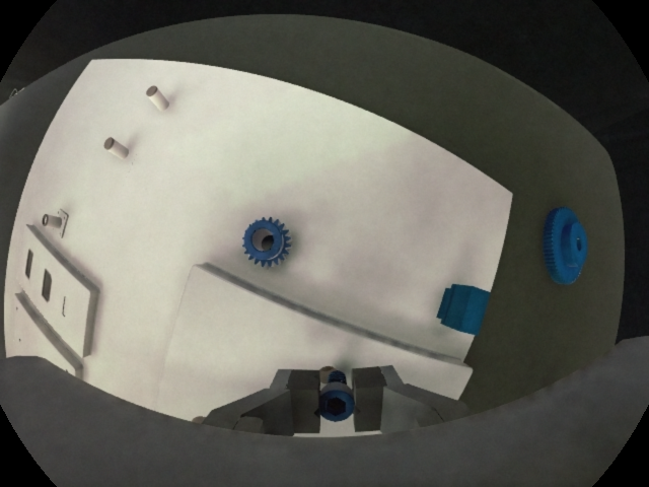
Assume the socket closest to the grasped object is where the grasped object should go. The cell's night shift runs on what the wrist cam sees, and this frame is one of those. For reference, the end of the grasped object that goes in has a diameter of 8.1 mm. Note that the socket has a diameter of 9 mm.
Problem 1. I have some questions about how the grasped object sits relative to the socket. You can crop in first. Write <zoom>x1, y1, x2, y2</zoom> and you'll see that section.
<zoom>280, 350, 390, 460</zoom>
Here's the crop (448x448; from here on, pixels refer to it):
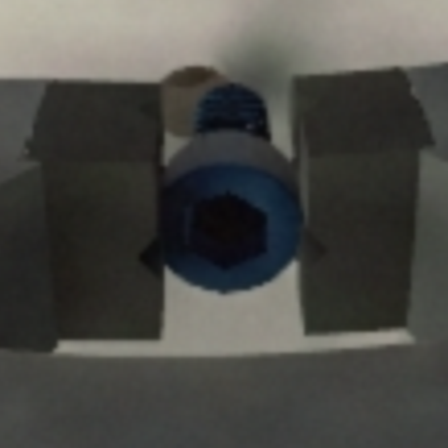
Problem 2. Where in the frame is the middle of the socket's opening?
(194, 103)
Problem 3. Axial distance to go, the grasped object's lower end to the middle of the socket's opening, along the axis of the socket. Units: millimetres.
3.4 mm
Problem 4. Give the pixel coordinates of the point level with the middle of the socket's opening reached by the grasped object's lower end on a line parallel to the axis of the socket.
(228, 102)
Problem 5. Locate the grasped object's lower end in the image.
(231, 115)
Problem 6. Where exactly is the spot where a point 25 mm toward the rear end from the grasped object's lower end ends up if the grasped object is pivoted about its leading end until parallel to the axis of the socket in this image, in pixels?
(265, 237)
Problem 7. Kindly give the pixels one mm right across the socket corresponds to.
9.1
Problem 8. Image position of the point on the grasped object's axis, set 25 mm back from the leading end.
(228, 214)
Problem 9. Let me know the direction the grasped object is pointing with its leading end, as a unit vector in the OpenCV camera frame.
[0.06, 0.18, 0.98]
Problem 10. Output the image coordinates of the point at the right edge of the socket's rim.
(235, 94)
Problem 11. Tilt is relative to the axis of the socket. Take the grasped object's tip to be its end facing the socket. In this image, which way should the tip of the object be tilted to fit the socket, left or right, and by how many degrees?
Left, 6 degrees
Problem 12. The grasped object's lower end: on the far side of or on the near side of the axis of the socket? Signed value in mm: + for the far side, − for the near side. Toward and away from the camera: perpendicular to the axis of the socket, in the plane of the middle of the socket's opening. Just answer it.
0.8
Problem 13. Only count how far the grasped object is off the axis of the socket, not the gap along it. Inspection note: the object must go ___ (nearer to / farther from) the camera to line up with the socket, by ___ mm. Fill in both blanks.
Nearer to, 0.8 mm
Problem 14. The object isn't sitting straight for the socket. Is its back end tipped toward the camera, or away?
Toward
